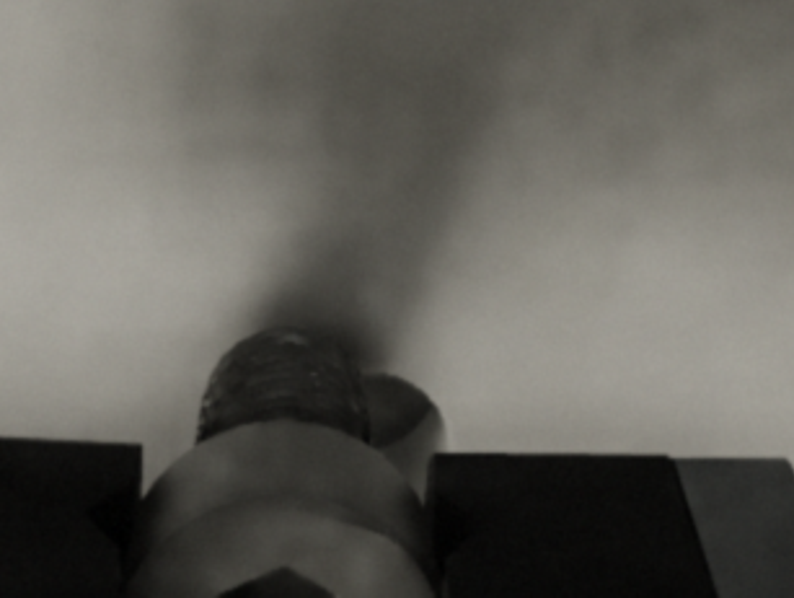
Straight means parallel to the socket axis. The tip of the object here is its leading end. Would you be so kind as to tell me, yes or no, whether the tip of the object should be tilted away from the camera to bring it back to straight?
No
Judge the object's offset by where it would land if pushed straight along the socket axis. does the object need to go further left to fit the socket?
no
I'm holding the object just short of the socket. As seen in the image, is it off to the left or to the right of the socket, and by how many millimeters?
To the left, 4 mm
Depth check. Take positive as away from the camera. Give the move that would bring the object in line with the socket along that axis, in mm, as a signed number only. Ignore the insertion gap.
+4
